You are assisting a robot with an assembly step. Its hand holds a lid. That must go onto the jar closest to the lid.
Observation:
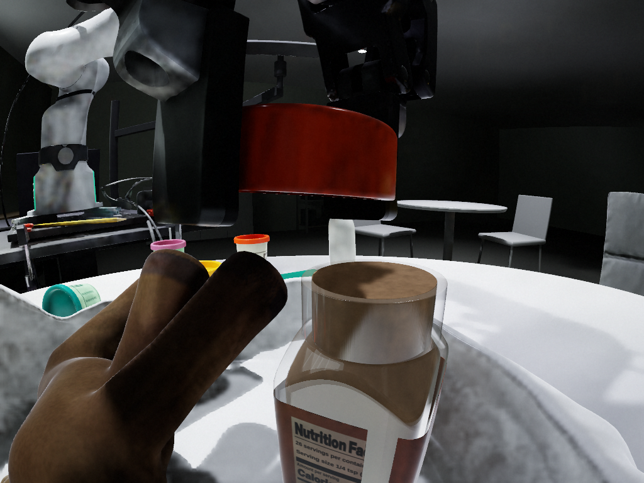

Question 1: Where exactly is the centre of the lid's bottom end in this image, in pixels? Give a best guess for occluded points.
[297, 194]
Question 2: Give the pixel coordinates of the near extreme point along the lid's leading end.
[280, 191]
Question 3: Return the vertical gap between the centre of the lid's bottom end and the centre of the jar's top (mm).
21.0
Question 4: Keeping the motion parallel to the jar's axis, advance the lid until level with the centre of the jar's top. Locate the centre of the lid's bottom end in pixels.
[299, 282]
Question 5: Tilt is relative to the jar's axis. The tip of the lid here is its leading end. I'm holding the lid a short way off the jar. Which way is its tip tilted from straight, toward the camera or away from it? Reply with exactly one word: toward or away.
toward
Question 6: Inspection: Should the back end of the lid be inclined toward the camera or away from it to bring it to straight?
The back end should be inclined 3° toward the camera.
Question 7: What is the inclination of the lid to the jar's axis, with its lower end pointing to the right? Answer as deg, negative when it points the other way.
-4
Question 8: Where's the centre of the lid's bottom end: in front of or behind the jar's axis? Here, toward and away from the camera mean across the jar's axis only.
In front
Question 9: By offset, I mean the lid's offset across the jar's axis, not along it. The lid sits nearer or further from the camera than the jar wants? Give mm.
Nearer, 6.3 mm.
